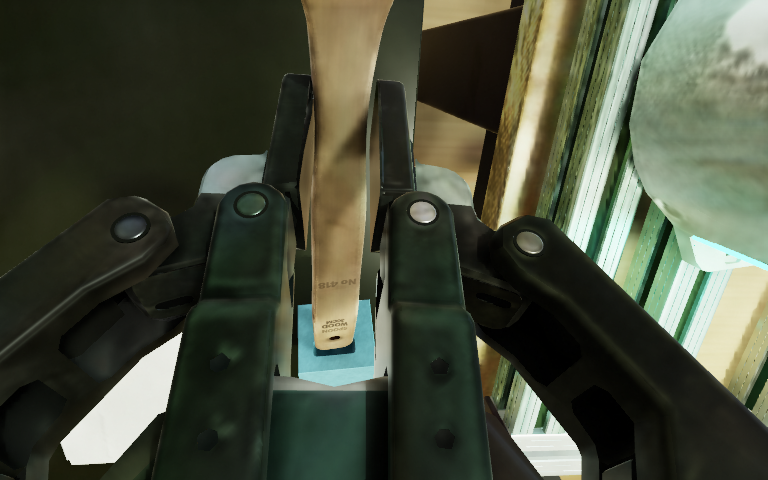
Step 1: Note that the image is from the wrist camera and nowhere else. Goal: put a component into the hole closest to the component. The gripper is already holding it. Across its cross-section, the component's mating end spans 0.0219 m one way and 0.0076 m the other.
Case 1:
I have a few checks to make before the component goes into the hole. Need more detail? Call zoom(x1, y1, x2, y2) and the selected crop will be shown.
zoom(270, 250, 400, 380)
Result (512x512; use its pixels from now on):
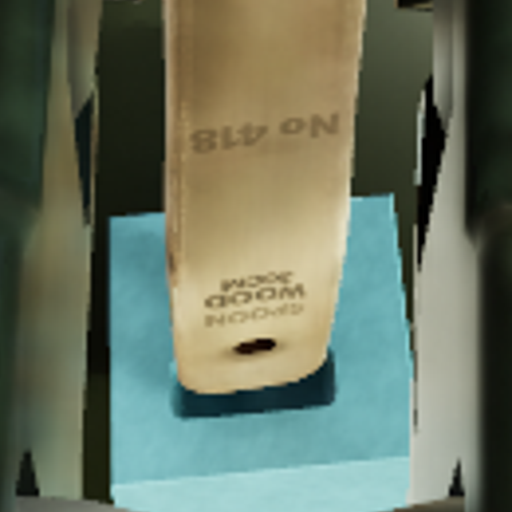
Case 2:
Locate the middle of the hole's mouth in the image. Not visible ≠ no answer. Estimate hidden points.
(253, 381)
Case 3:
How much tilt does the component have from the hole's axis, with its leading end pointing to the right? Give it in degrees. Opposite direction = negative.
-2.3
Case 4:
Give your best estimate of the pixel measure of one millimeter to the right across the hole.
6.7
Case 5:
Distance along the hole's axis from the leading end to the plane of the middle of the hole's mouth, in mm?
4.2 mm
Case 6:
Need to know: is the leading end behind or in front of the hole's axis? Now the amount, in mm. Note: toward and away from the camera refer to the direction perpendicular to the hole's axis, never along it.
Behind, 0.3 mm
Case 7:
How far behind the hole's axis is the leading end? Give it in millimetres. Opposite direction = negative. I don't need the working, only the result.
0.3
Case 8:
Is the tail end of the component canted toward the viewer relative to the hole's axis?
Yes
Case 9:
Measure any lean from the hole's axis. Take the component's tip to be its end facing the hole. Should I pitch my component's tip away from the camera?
No.
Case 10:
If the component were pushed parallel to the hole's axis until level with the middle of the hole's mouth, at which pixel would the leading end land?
(250, 380)
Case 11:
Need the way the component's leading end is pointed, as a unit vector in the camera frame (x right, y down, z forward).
[-0.11, 0.50, 0.86]
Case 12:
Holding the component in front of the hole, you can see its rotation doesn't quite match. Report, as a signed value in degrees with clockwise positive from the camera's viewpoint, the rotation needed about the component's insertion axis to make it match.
+4.4 degrees
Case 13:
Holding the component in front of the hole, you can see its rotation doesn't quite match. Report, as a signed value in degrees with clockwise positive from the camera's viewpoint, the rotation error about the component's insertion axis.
-4.4 degrees
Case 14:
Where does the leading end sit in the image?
(249, 367)
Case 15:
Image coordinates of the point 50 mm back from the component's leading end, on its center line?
(253, 244)
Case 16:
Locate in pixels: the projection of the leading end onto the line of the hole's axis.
(252, 369)
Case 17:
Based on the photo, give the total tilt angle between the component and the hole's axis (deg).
8.1°
